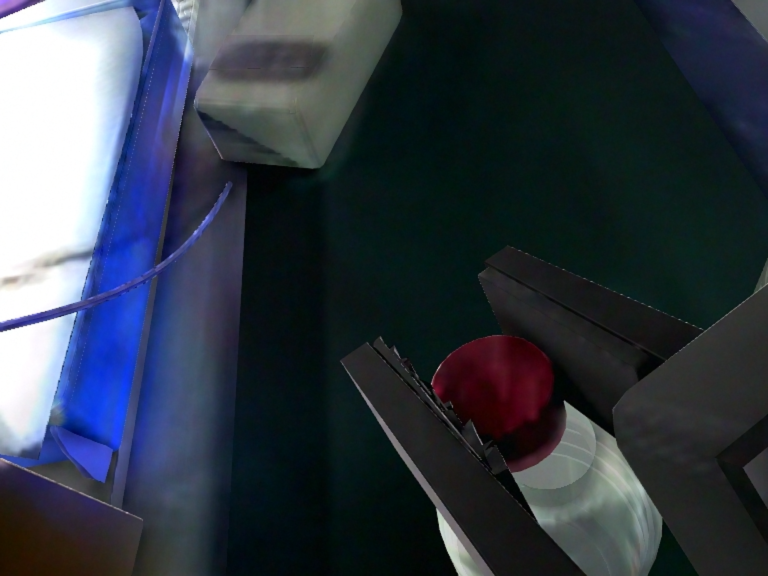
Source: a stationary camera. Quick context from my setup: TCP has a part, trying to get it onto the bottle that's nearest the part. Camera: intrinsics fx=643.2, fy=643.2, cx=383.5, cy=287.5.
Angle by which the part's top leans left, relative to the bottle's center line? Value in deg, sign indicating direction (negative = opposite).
8
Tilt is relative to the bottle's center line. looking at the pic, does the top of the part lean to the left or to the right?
left
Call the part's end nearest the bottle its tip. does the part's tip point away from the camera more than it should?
no
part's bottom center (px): (505, 421)
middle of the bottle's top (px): (543, 439)
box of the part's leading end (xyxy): [446, 373, 567, 476]
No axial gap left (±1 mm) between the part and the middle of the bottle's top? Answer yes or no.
no
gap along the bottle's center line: 0.98 cm
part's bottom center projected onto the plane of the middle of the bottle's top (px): (508, 440)
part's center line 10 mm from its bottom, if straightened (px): (502, 400)
